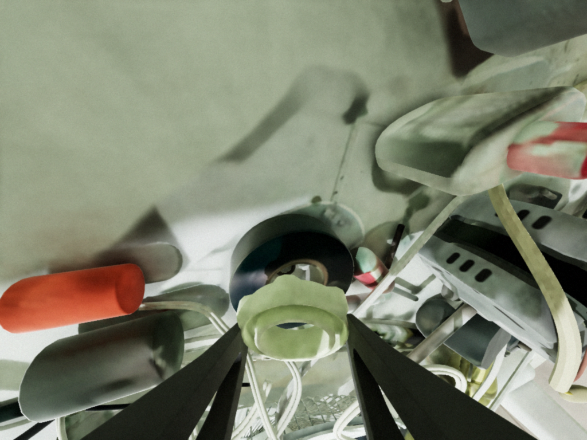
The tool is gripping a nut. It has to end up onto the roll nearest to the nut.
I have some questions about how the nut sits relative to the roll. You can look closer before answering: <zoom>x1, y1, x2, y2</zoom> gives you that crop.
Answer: <zoom>110, 120, 410, 420</zoom>
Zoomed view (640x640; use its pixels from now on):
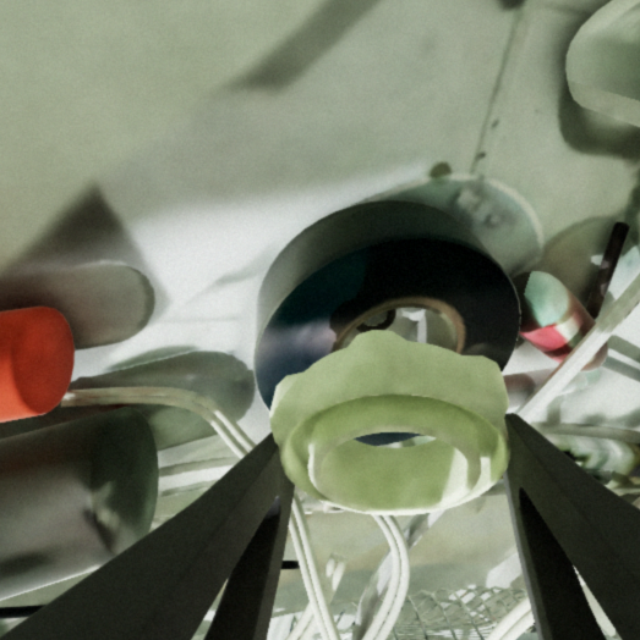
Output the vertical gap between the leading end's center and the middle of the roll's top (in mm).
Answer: 20.3
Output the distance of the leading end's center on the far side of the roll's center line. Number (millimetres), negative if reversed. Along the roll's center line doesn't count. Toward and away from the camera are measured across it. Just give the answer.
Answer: -5.6
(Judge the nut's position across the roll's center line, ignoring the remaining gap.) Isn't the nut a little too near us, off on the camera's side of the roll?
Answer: Yes
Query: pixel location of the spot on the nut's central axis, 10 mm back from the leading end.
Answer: (394, 454)
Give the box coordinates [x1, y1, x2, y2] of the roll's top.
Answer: [253, 237, 521, 448]
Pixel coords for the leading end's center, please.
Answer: (394, 410)
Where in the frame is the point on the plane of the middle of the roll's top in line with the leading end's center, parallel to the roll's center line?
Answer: (375, 348)
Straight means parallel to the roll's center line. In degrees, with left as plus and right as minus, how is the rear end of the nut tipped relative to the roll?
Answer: +15.0°
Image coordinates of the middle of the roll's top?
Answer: (396, 356)
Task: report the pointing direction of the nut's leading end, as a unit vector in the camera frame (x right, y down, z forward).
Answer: [0.00, -0.53, 0.85]
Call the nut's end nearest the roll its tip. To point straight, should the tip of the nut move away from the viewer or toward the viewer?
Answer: away
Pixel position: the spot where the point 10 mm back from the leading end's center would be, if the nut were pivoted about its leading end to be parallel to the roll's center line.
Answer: (406, 450)
